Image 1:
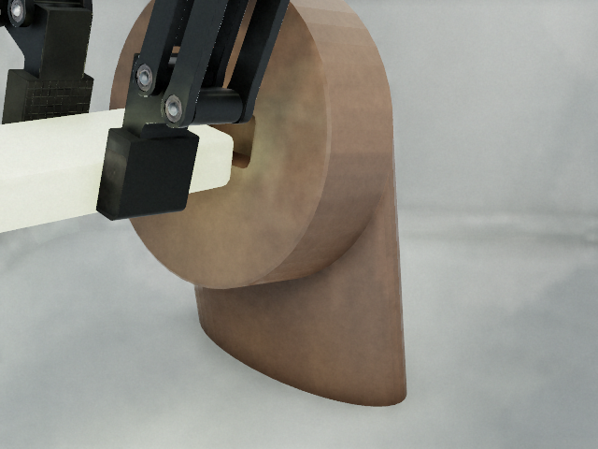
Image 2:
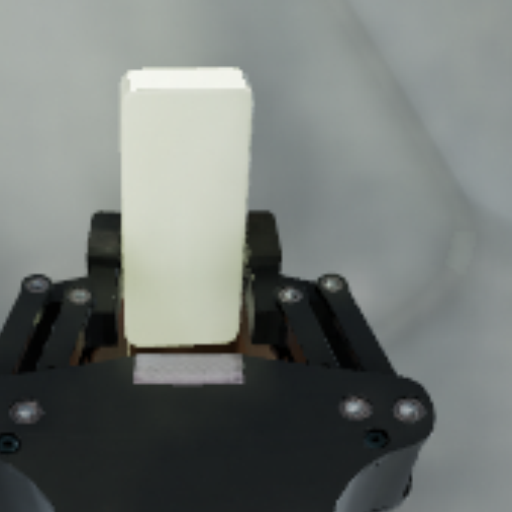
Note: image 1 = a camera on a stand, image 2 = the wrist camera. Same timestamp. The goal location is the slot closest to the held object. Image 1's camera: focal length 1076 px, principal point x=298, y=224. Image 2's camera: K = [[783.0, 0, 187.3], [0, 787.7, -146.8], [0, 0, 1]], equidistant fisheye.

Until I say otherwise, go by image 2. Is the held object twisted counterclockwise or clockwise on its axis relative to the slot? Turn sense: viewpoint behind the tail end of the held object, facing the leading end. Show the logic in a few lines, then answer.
Across its leading end, its midline runs from x=128, y=335 to x=232, y=331
Matched to the slot, that would run from x=129, y=338 to x=232, y=328
So it's rolled about 5° clockwise
Final answer: Clockwise
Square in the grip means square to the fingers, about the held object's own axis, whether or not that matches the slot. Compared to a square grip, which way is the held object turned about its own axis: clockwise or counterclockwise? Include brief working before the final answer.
Across its leading end, its midline runs from x=128, y=335 to x=232, y=331
Square in the fingers, that would run from x=128, y=333 to x=233, y=332
So it's rolled about 3° counterclockwise
Final answer: Counterclockwise
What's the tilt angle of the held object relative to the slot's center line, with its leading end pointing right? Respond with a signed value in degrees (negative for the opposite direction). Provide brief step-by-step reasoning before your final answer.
Leading end at x=181, y=333
50 mm back along its center line: x=184, y=184
If it were straight, that would be at x=180, y=201
The difference has a component of 3.3 px right
At about 4.21 px/mm, that's 3.3 / 4.21 = 0.8 mm
Its tail end leans asin(0.8 / 50) = 1° that way, so its leading end points left
Final answer: -1
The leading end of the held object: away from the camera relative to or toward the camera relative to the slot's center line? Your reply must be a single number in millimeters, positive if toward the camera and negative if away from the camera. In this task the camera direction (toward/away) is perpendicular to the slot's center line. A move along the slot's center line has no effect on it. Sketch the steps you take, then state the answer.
Image 2: leading end at x=181, y=333, slot at x=187, y=349
Image 1: leading end at x=197, y=142, slot at x=207, y=129
Let g be the gap along the axis, d the offset away from image 2's camera, and s the offset to the right in image 2
s ≈ -1.7 mm
In image 2 it looks 4.5 mm out along the axis: 0.62 g + 0.79 d = 4.5
In image 1 it looks 3.2 mm across the axis (down is positive): 0.93 d - 0.36 s = 3.2
Solving: g = 3.7 mm, d = 2.8 mm
Final answer: -2.8
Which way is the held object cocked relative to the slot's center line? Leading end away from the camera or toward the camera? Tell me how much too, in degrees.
Toward, 8°
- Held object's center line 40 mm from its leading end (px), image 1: x=52, y=167
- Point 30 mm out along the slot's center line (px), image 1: x=107, y=128
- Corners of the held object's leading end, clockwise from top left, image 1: x=162, y=102, x=238, y=136, x=233, y=184, x=159, y=147
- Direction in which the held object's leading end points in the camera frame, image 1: [0.71, -0.18, 0.68]
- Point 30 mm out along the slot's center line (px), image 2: x=187, y=277
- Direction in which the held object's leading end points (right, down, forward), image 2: [-0.02, 0.99, 0.13]
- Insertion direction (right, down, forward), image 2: [0.00, 0.96, 0.27]
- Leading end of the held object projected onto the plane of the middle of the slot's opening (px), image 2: x=181, y=341
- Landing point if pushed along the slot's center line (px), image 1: x=208, y=142
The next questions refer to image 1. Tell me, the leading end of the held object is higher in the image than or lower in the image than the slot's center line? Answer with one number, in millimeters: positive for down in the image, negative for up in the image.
3.2
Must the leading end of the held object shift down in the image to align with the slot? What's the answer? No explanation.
No
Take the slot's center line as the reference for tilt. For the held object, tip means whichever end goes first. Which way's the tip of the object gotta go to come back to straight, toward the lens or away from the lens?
Away
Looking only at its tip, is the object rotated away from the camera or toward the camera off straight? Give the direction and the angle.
Toward the camera, 4°
